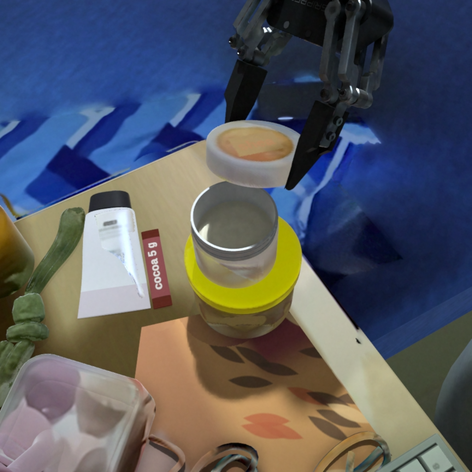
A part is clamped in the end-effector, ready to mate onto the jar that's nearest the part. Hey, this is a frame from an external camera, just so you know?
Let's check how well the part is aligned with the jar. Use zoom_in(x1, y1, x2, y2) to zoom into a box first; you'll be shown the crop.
zoom_in(150, 80, 350, 280)
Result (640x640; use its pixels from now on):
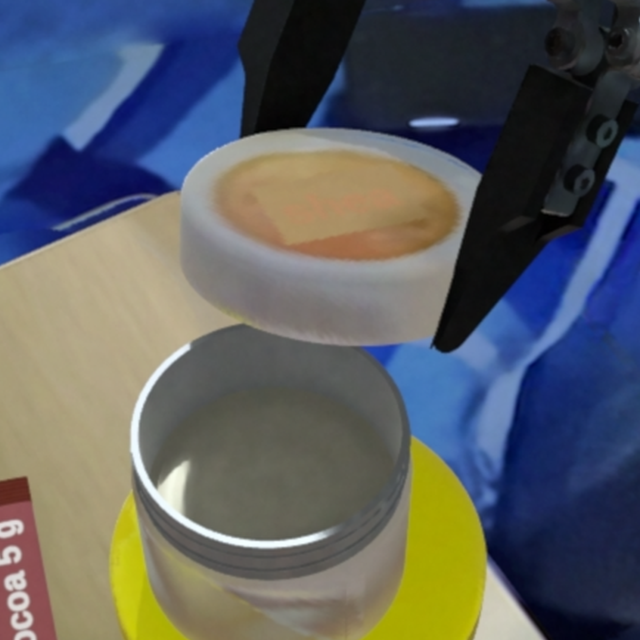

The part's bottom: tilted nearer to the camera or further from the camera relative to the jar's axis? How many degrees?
20° nearer

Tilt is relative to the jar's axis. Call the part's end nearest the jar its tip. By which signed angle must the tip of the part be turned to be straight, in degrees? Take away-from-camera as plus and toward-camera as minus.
+20°
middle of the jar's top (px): (269, 428)

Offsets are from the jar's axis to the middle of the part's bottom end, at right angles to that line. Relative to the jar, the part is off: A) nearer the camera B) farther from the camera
B

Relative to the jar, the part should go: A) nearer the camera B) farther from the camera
A

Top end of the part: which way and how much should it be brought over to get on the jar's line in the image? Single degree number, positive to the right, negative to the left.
-5°

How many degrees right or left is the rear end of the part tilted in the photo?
5° right.
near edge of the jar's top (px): (269, 548)
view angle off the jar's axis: 36°
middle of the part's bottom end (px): (338, 262)
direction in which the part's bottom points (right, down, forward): [-0.06, 0.80, 0.60]
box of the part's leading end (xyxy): [178, 189, 496, 347]
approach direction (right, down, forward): [0.02, 0.55, 0.84]
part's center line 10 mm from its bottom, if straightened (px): (338, 230)
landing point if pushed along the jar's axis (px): (337, 336)
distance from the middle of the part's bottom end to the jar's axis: 30 mm
